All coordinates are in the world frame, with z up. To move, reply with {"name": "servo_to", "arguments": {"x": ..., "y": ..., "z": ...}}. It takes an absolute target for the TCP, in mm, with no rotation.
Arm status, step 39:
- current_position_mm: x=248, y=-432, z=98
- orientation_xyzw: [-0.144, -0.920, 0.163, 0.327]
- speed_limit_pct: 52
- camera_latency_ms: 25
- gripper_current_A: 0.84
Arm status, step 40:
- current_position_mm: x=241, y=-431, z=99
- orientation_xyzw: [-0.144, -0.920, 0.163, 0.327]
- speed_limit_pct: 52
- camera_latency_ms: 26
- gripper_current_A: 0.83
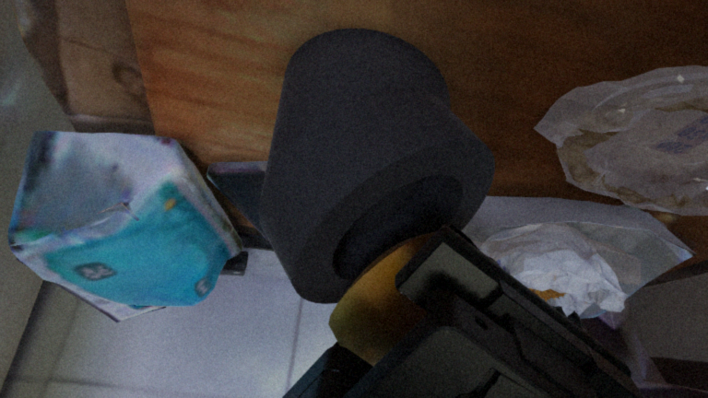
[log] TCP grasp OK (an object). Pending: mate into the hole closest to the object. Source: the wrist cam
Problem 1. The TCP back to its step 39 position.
{"name": "servo_to", "arguments": {"x": 248, "y": -432, "z": 98}}

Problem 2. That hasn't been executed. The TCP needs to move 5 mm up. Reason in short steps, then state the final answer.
Now at x=241, y=-431, z=99
Move by x=0, y=0, z=5
x: 241 + 0 = 241
y: -431 + 0 = -431
z: 99 + 5 = 104
Answer: {"name": "servo_to", "arguments": {"x": 241, "y": -431, "z": 104}}
